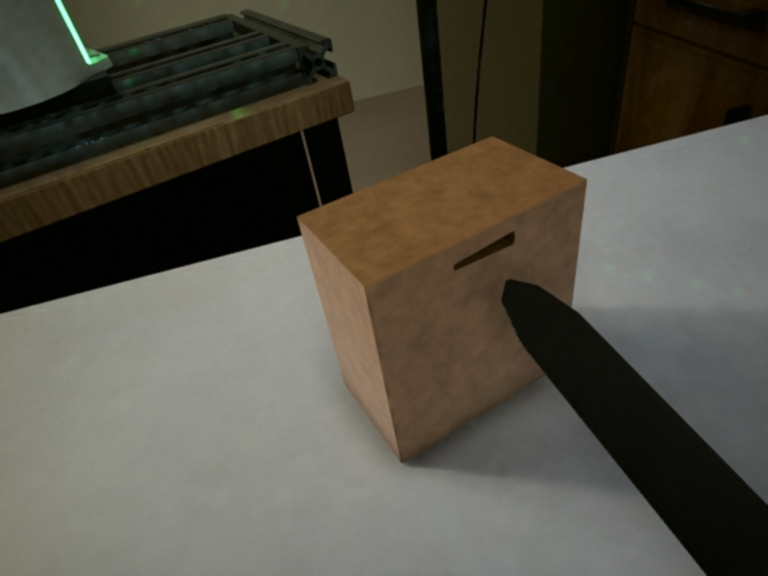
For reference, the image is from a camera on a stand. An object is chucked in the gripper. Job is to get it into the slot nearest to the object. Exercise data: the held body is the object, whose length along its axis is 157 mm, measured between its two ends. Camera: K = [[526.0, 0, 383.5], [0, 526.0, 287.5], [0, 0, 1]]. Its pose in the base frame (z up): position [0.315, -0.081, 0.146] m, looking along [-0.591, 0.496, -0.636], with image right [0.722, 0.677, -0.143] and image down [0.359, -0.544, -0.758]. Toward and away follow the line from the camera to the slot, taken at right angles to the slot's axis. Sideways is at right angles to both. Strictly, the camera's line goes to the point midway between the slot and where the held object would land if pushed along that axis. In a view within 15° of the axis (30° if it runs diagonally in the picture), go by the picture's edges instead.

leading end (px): (507, 279)
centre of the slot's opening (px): (485, 253)
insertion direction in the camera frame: [-0.50, -0.50, 0.71]
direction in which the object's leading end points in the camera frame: [-0.42, -0.66, 0.62]
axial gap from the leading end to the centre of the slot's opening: 11.2 mm
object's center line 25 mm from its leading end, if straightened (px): (590, 340)
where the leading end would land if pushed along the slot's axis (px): (477, 258)

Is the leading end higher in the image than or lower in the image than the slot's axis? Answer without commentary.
lower

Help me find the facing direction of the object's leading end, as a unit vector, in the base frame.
[-0.91, 0.38, 0.16]

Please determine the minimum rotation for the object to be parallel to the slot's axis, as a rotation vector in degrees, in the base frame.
[-3, -9, 6]

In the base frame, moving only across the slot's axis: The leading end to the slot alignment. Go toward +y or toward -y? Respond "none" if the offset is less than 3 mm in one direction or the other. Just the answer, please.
none

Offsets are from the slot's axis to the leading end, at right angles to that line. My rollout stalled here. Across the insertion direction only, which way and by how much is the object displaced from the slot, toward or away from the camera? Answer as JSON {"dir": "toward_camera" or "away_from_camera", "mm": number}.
{"dir": "toward_camera", "mm": 1.3}

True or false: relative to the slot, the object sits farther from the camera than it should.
False
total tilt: 12°
